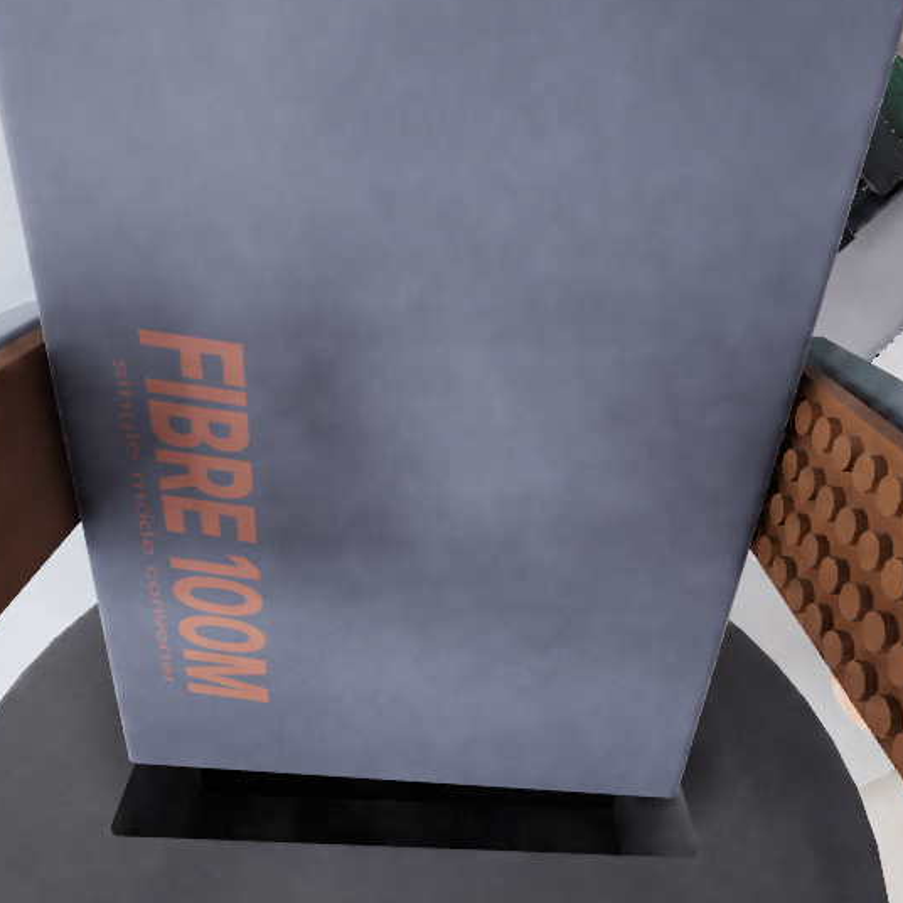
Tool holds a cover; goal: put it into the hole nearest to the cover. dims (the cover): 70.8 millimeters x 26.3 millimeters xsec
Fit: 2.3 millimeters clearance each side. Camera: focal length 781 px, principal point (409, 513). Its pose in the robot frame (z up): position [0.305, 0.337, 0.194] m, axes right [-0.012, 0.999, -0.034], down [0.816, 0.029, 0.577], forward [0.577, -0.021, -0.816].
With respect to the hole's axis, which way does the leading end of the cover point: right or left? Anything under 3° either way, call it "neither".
neither

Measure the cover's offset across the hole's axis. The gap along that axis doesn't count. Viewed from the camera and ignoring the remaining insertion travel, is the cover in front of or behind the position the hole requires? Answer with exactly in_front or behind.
behind

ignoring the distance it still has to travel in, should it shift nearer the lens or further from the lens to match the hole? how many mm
nearer the lens, 3.0 mm

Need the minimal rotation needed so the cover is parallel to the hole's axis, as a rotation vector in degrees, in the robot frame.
[0, 6, 1]

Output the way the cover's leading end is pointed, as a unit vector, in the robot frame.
[1.00, -0.02, 0.10]

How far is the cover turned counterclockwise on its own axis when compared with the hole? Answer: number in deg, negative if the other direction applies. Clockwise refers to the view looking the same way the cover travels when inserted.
-1.1

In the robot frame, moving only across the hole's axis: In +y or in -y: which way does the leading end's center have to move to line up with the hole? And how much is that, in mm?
+y, 0.3 mm

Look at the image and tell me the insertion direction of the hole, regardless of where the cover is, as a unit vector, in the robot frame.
[1.00, 0.00, 0.00]

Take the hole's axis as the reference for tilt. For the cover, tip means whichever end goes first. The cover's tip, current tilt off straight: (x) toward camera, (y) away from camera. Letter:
x

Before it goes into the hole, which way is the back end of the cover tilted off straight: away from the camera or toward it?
The back end is tilted 5.5° away from the camera.

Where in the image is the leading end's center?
(405, 707)

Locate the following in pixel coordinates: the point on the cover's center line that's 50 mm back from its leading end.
(420, 370)

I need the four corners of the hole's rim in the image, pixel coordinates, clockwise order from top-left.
(174, 659), (649, 675), (702, 858), (107, 835)

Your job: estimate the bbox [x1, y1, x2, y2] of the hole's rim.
[107, 659, 702, 858]

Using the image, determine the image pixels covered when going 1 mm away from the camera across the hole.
5.8

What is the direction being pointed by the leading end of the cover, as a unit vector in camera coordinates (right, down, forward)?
[-0.03, 0.87, 0.50]

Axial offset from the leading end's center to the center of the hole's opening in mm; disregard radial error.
4.9 mm

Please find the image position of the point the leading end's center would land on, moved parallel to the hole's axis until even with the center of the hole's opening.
(405, 729)

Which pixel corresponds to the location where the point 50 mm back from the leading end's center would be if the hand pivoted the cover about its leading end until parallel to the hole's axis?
(409, 387)
